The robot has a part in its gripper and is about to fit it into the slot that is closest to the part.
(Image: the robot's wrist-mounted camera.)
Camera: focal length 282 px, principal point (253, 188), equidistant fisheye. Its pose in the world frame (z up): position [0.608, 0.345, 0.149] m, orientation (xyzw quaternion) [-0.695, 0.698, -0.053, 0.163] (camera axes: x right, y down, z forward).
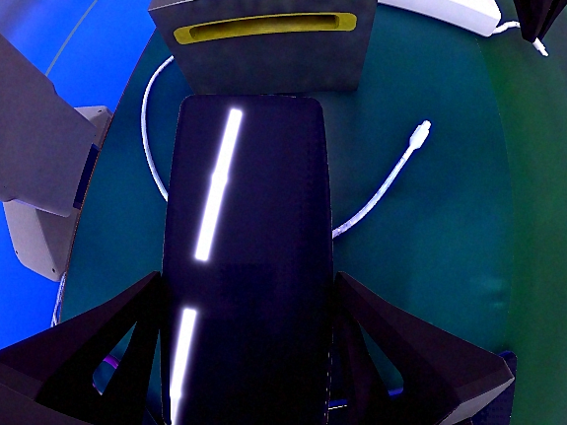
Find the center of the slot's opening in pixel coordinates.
(263, 24)
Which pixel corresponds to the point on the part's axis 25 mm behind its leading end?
(250, 139)
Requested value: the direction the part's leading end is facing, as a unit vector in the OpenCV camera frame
[0.02, -0.95, 0.30]
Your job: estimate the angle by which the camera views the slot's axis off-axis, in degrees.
39
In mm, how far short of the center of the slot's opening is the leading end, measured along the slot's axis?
24.2 mm
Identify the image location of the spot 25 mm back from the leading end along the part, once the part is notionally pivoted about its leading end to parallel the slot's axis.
(250, 139)
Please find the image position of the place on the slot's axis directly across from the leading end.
(263, 59)
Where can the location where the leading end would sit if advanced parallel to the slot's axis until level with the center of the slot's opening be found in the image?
(252, 63)
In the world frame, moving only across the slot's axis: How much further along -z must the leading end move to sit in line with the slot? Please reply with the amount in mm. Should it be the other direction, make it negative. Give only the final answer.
-28.0
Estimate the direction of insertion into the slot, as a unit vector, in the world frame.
[1.00, 0.00, 0.00]
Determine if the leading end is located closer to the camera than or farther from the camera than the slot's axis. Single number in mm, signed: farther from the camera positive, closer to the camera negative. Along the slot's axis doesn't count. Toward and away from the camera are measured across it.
29.1
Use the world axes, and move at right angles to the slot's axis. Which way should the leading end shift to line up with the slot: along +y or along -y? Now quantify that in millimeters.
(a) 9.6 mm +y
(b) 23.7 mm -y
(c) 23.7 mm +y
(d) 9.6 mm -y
d
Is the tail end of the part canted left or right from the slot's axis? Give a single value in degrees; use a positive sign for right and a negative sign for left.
0
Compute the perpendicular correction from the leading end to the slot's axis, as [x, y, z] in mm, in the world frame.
[0.0, -9.6, 28.0]
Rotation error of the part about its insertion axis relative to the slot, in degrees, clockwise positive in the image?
+10
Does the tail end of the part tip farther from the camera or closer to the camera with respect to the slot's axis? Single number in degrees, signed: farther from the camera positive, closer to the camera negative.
0
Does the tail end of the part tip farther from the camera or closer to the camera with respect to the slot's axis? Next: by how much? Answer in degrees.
0°
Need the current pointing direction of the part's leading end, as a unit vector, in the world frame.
[1.00, 0.00, 0.00]
